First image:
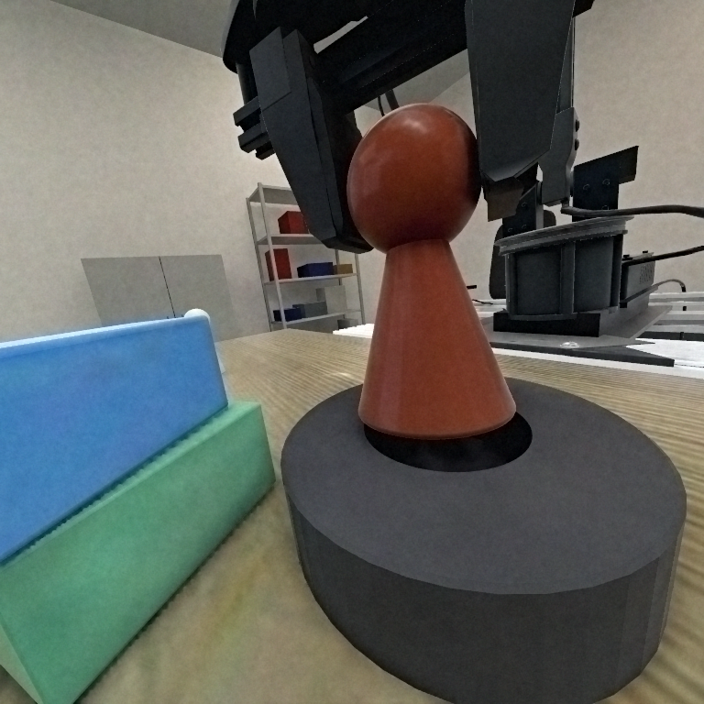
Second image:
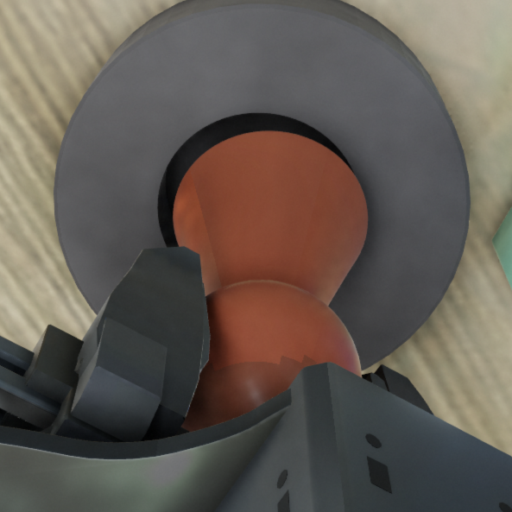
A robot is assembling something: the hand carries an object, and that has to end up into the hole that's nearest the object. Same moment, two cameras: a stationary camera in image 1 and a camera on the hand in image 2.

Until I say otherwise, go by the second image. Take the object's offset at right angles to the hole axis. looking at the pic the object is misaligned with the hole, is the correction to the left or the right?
to the left

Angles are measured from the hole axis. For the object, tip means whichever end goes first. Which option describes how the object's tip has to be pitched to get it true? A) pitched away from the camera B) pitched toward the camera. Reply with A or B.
A
